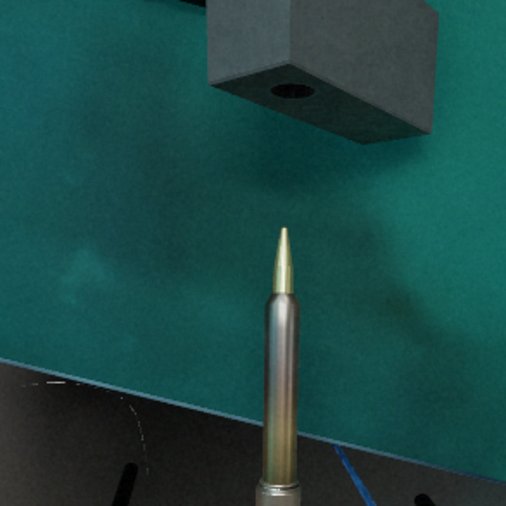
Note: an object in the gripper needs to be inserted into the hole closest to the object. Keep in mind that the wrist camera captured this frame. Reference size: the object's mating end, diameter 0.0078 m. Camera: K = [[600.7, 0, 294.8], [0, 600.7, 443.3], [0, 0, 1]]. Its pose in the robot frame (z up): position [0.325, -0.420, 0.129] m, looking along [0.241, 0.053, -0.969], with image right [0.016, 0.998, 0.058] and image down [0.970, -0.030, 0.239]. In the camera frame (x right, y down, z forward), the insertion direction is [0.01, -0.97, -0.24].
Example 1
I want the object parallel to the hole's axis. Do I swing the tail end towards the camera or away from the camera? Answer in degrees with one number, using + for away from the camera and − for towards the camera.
+1

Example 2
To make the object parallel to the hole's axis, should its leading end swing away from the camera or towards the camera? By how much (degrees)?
1° towards

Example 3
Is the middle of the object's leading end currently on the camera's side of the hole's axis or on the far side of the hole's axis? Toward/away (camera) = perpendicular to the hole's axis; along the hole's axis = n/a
camera's side

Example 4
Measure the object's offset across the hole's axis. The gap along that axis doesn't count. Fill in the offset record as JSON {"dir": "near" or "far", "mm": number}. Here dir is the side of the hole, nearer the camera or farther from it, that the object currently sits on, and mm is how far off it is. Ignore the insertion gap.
{"dir": "near", "mm": 2}

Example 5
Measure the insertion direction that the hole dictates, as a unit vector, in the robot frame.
[-1.00, 0.03, 0.00]

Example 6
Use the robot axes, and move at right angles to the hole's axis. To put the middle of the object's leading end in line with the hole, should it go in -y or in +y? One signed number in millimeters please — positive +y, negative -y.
+2

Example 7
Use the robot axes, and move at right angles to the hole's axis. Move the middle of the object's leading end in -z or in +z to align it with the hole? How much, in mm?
2 mm -z

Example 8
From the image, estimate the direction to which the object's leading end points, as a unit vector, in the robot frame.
[-1.00, 0.04, -0.02]

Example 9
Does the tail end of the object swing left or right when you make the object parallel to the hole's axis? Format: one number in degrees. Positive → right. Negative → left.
+1

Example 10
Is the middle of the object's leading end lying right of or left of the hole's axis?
left

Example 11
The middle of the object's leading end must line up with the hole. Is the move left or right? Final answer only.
right

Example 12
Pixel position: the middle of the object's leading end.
(284, 226)

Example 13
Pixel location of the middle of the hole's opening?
(292, 91)

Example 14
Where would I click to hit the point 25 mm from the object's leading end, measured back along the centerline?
(281, 345)

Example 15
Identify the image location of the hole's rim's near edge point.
(292, 83)

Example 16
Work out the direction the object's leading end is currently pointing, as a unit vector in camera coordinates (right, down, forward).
[0.03, -0.97, -0.22]

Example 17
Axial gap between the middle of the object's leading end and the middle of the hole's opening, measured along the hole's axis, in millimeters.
26 mm

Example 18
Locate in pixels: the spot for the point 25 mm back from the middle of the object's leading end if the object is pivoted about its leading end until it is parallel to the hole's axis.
(283, 345)

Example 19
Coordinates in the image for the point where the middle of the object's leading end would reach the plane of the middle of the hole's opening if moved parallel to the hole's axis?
(285, 87)
